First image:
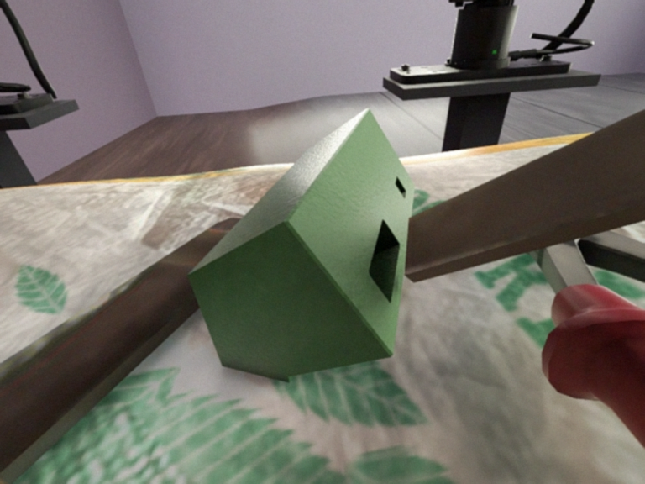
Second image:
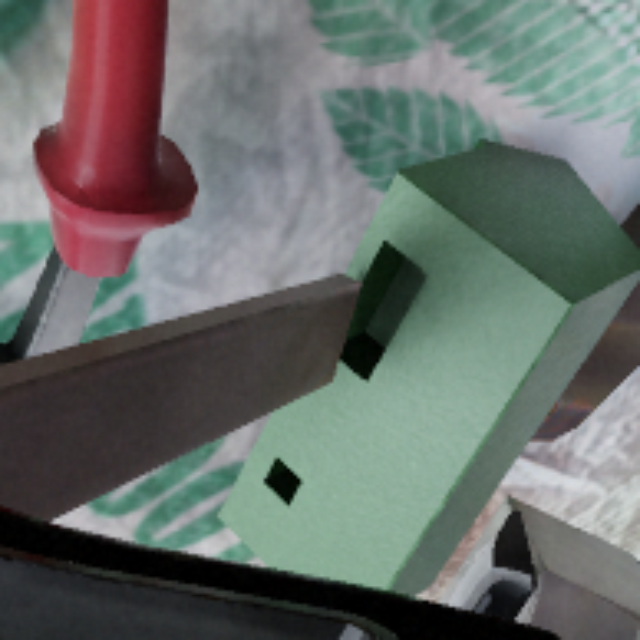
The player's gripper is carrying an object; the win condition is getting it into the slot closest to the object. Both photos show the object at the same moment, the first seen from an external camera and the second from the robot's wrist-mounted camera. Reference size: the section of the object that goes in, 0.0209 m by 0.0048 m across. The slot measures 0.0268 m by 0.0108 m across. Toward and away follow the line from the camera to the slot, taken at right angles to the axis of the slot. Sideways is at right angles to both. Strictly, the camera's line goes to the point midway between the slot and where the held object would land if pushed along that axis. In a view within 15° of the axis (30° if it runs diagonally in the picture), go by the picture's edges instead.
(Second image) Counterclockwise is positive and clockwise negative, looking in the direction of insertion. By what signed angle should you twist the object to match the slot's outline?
-15°
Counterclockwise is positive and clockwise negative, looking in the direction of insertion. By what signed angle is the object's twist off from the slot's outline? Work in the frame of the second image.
+15°
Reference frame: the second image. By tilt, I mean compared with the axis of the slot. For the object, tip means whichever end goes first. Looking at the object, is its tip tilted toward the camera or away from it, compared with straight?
away
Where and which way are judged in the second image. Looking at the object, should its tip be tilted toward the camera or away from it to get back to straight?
toward
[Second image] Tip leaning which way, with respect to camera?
Away from the camera.
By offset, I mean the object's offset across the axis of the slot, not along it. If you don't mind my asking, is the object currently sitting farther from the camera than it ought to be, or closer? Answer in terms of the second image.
farther
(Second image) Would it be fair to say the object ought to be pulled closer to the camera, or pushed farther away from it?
pulled
